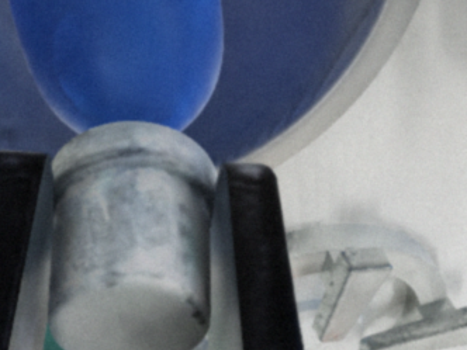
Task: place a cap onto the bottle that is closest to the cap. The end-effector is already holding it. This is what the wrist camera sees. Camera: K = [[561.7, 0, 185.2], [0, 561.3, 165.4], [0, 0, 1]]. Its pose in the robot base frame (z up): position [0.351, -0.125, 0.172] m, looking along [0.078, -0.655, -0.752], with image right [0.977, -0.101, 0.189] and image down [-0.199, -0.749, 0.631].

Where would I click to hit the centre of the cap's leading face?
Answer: (133, 188)
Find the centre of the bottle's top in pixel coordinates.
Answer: (136, 93)
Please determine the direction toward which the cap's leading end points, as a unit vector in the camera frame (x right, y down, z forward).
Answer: [-0.05, -0.65, 0.76]
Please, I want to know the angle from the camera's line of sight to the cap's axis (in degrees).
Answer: 43
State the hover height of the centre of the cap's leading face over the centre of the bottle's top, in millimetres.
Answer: 20.9
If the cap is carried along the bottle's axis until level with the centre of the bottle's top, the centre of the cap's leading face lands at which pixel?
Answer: (119, 110)
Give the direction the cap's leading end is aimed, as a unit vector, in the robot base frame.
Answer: [0.14, 0.00, -0.99]
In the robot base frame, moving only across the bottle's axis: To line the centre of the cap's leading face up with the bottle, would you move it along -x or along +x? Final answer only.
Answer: +x
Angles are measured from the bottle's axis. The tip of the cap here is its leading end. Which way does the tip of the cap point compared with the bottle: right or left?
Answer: Right
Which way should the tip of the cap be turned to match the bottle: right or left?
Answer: Left
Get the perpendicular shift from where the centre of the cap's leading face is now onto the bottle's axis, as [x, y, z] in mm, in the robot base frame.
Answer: [3.5, 2.8, 0.0]
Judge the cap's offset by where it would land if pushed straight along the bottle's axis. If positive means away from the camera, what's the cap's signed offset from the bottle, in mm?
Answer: +2.8 mm
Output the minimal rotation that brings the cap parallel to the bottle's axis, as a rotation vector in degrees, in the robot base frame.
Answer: [0, 8, 0]
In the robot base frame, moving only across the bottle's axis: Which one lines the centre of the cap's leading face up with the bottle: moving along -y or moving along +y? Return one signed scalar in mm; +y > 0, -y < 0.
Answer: 2.8
